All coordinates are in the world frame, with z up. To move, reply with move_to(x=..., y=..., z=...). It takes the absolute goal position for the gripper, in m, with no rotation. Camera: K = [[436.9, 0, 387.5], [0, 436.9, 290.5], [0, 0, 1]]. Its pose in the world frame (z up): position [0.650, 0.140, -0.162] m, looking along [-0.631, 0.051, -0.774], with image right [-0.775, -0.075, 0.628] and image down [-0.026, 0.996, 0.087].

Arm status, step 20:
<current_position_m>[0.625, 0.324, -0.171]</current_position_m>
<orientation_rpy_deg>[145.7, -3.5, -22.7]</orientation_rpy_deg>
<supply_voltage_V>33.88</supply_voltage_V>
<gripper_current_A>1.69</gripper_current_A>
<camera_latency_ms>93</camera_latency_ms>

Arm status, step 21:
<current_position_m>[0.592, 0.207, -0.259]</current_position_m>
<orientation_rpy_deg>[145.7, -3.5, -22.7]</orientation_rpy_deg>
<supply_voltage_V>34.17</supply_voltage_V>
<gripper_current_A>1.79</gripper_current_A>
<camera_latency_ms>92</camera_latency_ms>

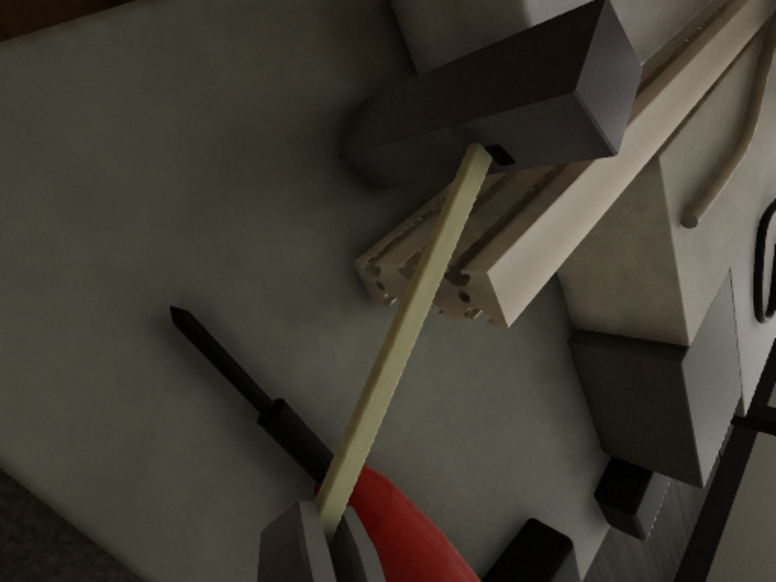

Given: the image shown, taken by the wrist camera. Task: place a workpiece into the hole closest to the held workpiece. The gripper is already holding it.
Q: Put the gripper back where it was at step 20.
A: move_to(x=0.625, y=0.324, z=-0.171)
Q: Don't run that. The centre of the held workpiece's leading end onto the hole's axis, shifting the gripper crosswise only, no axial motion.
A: move_to(x=0.585, y=0.210, z=-0.258)
